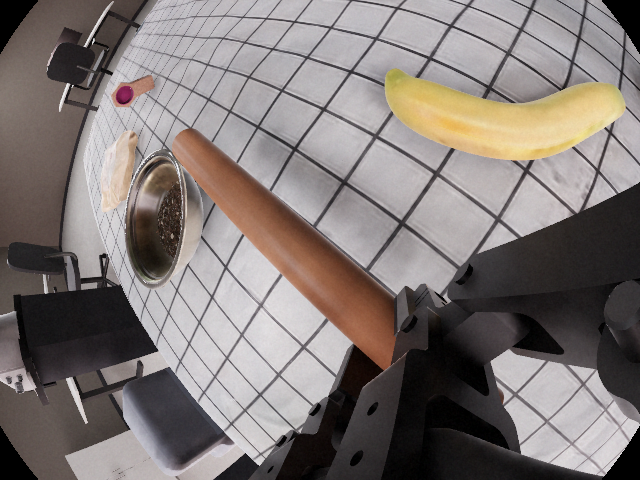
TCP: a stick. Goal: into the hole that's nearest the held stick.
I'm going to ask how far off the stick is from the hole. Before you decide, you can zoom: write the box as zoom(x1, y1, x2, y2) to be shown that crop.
zoom(80, 60, 290, 270)
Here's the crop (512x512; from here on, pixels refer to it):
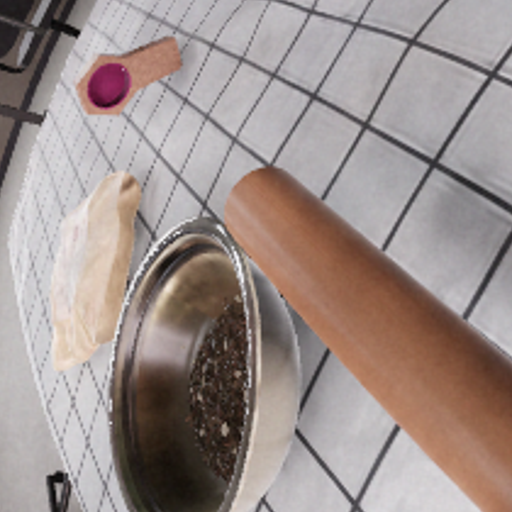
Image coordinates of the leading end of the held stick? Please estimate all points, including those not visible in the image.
[261, 205]
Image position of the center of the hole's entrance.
[109, 86]
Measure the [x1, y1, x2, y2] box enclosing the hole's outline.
[88, 64, 129, 107]
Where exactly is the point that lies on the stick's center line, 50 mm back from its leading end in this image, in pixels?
[335, 278]
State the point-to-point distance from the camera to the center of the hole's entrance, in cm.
44.9 cm
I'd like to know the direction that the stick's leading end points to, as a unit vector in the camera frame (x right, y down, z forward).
[-0.71, -0.61, 0.36]
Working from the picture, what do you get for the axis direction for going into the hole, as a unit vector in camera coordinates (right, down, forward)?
[-0.75, -0.56, 0.35]
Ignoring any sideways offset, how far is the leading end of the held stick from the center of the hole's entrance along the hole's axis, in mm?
Can't tell exactly at this size: roughly 238 to 284 mm. A closer look would help.
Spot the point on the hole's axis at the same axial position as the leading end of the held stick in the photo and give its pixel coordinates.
[278, 212]
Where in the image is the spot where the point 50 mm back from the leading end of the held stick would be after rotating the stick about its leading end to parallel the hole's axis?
[345, 268]
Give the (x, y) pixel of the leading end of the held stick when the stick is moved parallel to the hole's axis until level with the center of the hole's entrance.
[100, 82]
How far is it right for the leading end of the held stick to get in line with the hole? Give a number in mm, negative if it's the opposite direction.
4
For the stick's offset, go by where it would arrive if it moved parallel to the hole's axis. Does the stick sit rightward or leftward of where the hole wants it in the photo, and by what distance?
Leftward, 4 mm
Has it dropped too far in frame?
No
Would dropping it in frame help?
Yes
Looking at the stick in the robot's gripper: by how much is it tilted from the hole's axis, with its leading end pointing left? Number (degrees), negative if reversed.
-4
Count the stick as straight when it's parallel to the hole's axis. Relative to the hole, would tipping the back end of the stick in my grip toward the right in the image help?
Yes
